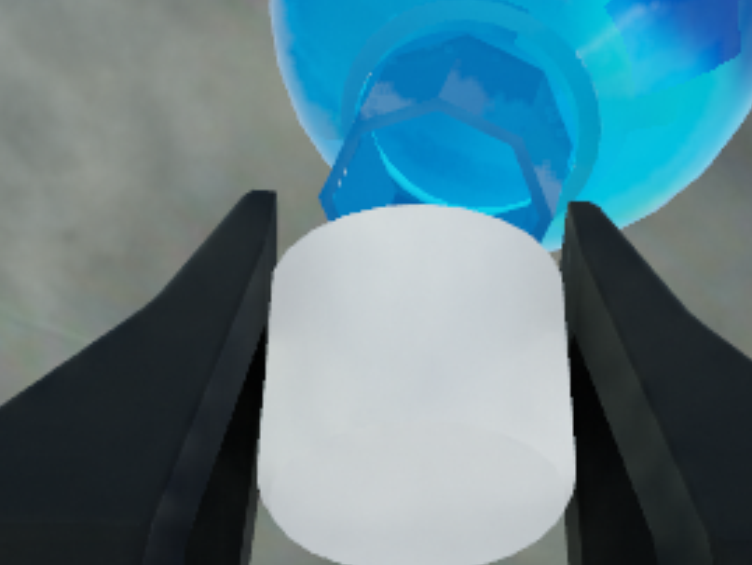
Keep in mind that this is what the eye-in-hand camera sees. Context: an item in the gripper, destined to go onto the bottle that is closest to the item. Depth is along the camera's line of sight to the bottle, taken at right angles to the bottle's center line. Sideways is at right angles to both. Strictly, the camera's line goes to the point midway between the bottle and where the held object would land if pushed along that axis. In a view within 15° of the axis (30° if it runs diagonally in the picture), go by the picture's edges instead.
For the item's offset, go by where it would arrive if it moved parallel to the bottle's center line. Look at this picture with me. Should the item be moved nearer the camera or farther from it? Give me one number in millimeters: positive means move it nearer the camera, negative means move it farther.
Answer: +6 mm

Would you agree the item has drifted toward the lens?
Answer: No

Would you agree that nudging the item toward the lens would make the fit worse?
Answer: No

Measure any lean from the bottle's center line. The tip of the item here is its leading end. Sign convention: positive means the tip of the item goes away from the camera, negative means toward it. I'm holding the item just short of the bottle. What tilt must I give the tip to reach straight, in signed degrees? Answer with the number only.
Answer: 23

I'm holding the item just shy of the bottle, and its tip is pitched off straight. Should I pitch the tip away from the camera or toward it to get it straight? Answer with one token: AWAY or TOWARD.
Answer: AWAY

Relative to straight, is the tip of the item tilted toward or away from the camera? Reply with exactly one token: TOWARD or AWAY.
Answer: TOWARD

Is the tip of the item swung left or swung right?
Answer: It's swung left.
